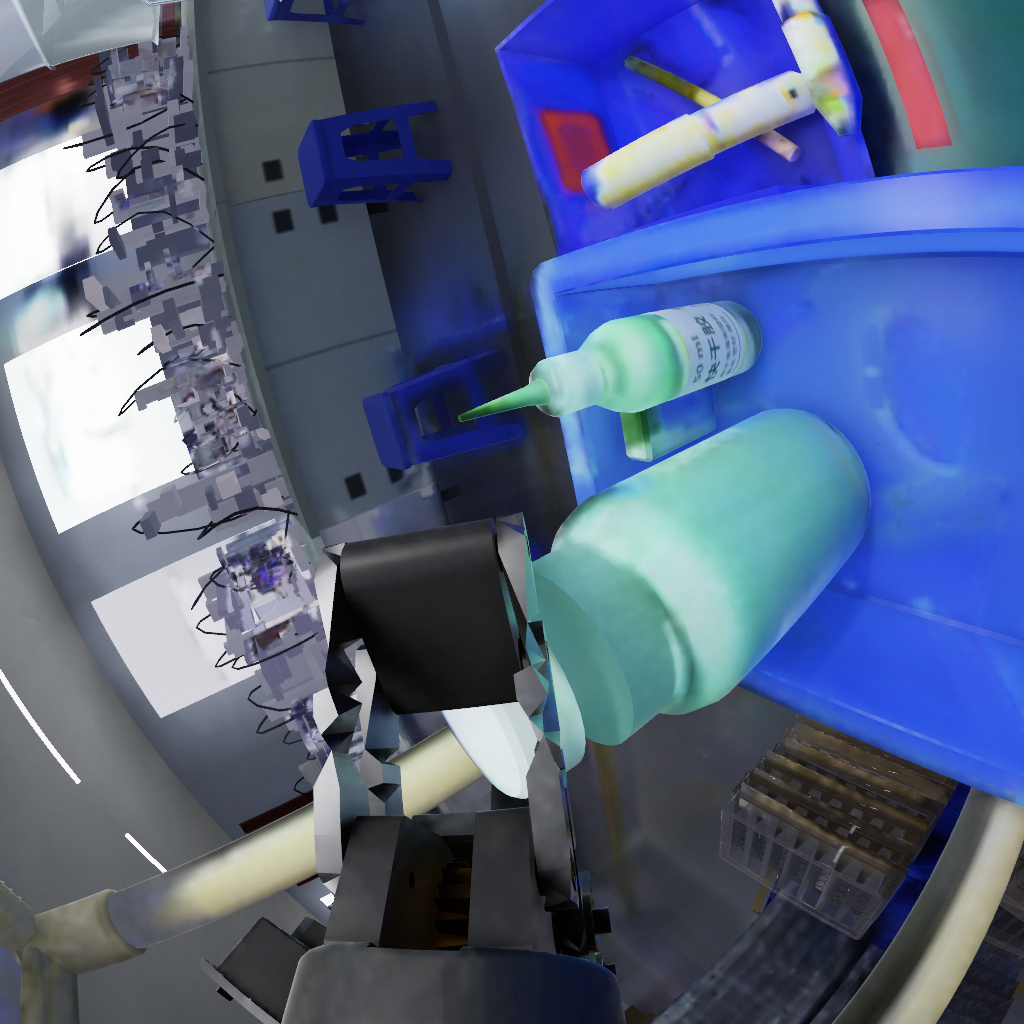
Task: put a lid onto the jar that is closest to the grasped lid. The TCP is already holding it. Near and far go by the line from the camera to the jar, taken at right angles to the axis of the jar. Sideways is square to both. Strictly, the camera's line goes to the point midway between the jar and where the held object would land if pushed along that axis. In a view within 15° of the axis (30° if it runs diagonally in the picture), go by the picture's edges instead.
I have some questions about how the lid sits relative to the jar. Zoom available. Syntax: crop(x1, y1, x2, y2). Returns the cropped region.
crop(330, 550, 700, 920)
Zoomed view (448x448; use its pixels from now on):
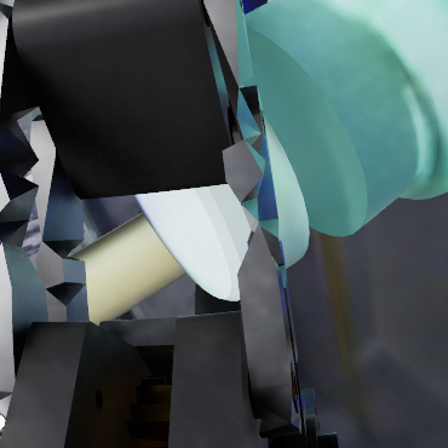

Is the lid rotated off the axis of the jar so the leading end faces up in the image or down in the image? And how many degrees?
Down, 2°

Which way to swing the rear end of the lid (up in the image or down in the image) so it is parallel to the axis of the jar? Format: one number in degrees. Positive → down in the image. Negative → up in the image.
2

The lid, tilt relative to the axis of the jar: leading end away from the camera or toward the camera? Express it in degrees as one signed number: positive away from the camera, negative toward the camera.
1

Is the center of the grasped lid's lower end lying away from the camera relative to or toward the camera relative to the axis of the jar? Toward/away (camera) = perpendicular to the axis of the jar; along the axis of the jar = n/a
Away

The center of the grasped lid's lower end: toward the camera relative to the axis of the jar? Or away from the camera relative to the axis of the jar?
Away

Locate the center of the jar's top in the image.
[278, 136]

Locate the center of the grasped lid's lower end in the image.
[222, 152]

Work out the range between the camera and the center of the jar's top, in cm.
15.1 cm

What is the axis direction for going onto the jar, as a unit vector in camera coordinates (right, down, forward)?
[0.81, -0.38, 0.46]

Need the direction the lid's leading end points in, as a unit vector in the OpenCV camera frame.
[0.82, -0.34, 0.46]

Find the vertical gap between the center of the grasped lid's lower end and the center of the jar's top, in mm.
11.2 mm

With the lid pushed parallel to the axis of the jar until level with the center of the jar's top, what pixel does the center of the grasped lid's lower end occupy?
[257, 131]
